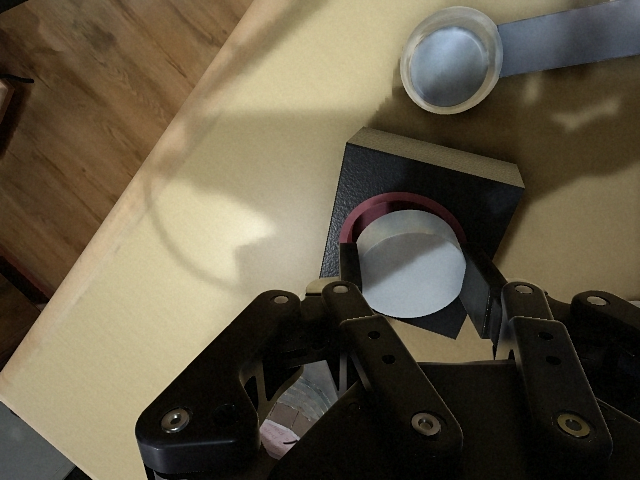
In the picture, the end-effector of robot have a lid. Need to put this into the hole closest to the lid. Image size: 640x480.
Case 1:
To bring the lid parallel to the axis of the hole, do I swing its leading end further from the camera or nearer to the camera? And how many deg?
4° further
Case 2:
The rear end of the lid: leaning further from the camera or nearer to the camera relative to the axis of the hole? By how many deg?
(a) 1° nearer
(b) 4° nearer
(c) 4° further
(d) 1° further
c
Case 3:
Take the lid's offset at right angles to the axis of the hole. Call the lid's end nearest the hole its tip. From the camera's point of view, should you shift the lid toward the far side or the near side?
The far side
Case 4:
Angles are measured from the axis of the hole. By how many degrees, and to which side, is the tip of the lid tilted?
16° to the left
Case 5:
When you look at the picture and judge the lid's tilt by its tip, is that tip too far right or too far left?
The tip is too far left.
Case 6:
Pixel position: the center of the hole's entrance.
(400, 252)
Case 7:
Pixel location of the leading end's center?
(405, 254)
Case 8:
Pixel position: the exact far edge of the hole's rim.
(388, 296)
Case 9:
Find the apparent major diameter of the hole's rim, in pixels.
113
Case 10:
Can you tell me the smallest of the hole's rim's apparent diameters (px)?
97
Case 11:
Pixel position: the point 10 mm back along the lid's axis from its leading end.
(408, 268)
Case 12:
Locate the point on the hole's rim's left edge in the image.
(347, 237)
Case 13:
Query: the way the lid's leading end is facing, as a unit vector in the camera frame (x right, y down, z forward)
[0.05, -0.56, 0.83]
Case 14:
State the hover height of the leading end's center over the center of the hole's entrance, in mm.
6.7
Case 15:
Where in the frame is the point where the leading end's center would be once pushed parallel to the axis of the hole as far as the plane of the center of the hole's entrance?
(407, 247)
